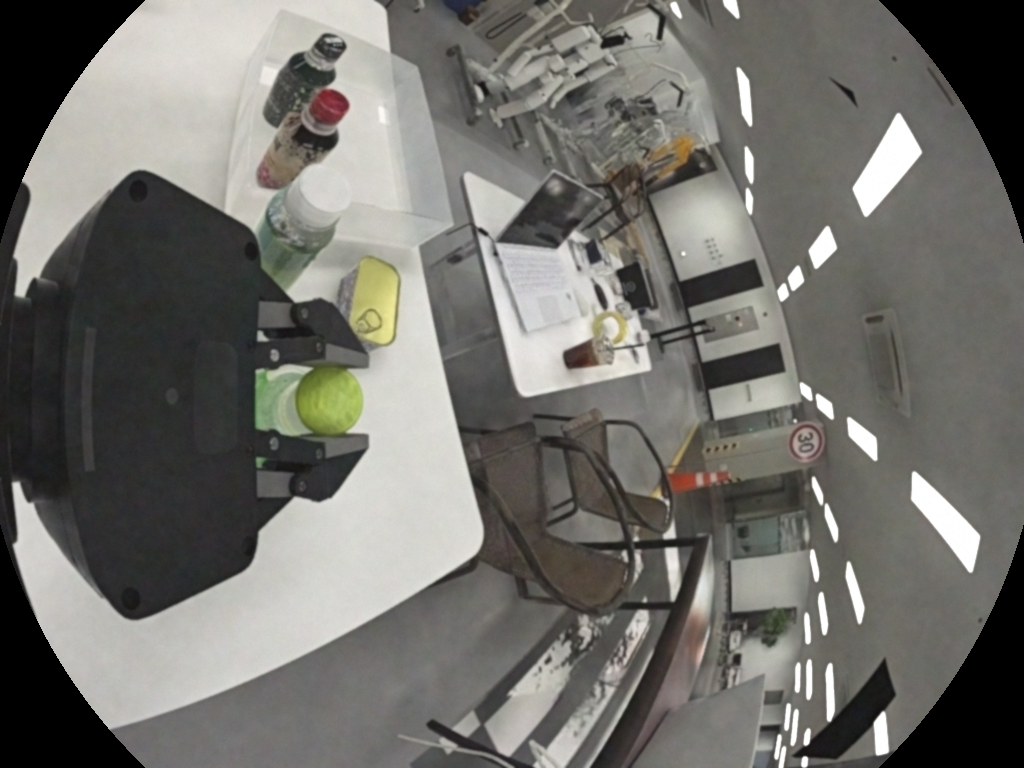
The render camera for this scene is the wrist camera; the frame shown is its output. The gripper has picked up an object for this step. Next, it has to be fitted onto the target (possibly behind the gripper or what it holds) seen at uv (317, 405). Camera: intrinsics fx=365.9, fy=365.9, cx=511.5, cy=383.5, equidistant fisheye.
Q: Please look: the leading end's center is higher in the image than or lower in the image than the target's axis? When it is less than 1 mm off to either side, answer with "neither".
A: neither

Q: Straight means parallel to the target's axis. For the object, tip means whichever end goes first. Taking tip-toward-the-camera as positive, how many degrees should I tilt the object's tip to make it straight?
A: 20 degrees

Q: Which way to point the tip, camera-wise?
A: Toward the camera.

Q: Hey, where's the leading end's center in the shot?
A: (326, 400)

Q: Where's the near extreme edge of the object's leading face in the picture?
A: (296, 414)

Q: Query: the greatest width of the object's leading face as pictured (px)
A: 70 px

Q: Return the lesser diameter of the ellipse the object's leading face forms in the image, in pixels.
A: 66 px

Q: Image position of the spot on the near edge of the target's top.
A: (294, 416)

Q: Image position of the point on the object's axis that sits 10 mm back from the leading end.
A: (329, 400)

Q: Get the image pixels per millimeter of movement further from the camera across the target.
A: 1.9

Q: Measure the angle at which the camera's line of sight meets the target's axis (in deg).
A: 25 degrees

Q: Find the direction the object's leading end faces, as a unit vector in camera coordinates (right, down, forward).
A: [-0.59, 0.06, 0.81]

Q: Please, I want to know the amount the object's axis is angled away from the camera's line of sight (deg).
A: 7 degrees

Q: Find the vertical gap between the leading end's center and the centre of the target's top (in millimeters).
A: 11.8 mm

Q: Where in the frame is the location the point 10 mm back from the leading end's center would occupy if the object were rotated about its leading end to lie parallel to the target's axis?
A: (336, 396)

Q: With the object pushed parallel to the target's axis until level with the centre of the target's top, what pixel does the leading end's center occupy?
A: (317, 405)

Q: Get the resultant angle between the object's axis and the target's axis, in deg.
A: 20 degrees
